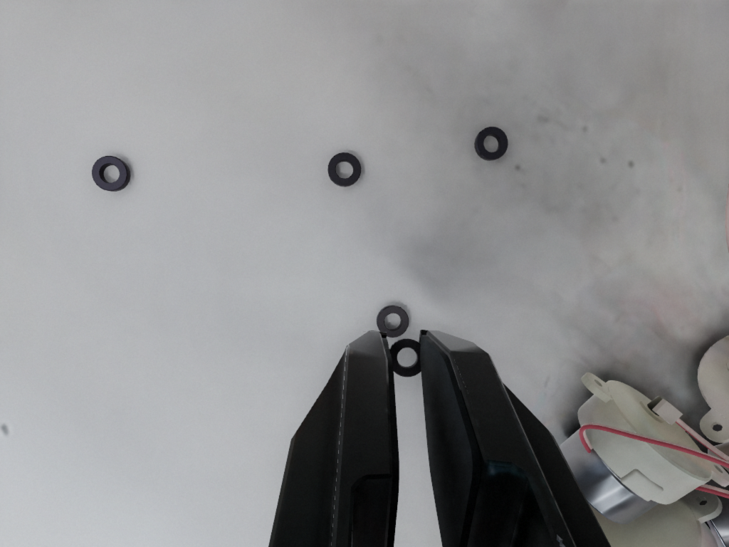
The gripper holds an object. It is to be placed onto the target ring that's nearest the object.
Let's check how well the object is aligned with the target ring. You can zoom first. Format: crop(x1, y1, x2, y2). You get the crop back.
crop(360, 280, 470, 390)
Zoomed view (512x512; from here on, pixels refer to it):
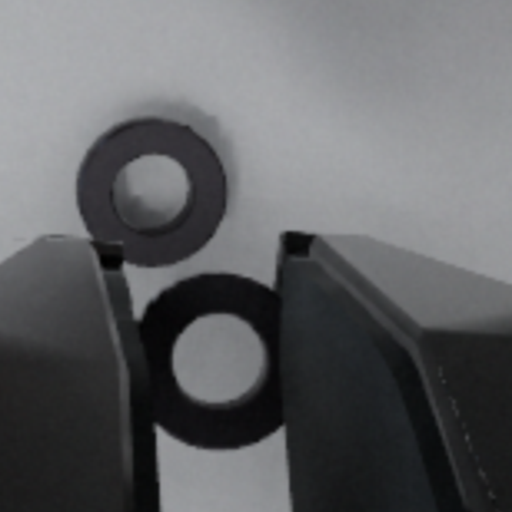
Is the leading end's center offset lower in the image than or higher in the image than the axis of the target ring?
Lower
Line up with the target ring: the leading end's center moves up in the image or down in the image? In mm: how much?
Up, 6 mm
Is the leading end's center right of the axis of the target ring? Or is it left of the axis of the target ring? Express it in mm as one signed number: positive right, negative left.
+1
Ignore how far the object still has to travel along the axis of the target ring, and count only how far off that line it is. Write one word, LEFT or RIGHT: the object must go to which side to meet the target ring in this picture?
LEFT
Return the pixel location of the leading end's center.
(216, 356)
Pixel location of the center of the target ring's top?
(153, 194)
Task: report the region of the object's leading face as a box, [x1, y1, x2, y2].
[128, 269, 303, 444]
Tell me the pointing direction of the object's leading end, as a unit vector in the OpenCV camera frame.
[0.01, 0.05, 1.00]
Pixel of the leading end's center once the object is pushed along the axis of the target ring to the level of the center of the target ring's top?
(168, 282)
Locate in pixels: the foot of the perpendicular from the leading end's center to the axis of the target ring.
(199, 254)
